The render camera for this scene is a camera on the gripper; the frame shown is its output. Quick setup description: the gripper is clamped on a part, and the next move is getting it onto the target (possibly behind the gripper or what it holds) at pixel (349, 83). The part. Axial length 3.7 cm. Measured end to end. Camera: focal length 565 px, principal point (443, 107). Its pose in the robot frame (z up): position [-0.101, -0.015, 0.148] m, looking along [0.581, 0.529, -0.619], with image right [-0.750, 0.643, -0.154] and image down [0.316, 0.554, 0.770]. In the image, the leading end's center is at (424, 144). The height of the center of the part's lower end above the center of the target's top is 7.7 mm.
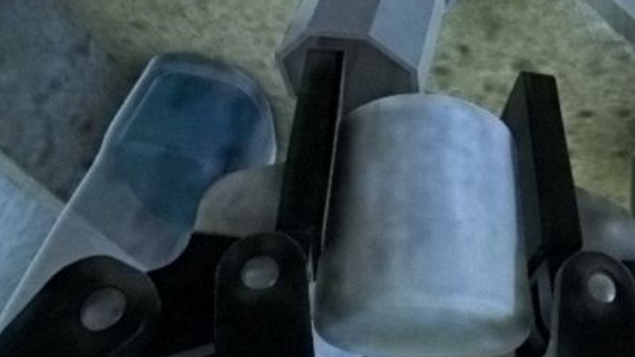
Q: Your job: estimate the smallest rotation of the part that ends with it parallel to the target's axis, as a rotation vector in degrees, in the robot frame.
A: [7, 6, 0]
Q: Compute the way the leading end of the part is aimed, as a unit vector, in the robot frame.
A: [0.10, -0.12, -0.99]
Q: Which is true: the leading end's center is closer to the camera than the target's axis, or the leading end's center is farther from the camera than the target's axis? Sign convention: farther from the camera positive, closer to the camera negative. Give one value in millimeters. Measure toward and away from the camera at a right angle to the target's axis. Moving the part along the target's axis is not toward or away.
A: +2.1
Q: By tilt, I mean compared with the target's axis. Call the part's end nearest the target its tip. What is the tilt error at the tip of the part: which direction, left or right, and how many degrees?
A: Left, 9°
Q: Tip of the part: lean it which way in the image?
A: Right
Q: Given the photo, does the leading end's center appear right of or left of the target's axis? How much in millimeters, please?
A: Right, 17.3 mm
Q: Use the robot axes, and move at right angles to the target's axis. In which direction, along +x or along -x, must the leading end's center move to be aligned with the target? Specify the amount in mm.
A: +x, 8.3 mm
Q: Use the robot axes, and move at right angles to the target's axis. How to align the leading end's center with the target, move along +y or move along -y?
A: -y
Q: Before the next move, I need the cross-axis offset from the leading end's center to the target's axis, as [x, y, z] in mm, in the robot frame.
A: [8.3, -15.3, 0.0]
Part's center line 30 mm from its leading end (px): (419, 298)
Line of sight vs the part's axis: 56 deg
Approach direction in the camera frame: [0.15, -0.77, 0.62]
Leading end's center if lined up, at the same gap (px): (338, 114)
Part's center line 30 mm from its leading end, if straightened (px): (391, 294)
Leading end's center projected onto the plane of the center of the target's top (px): (430, 113)
